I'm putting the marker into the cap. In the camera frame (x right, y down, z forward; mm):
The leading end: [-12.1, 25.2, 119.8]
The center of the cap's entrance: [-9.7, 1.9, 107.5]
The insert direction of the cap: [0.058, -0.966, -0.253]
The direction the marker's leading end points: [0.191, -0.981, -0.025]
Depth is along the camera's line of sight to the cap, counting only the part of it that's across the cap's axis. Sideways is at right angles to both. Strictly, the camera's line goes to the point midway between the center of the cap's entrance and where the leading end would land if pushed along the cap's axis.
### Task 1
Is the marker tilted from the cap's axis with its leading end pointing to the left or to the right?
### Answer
Right

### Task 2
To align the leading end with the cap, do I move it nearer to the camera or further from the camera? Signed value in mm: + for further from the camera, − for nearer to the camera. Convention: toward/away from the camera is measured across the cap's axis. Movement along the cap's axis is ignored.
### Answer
-6.1

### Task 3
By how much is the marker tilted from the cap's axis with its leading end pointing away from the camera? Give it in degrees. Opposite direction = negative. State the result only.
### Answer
12
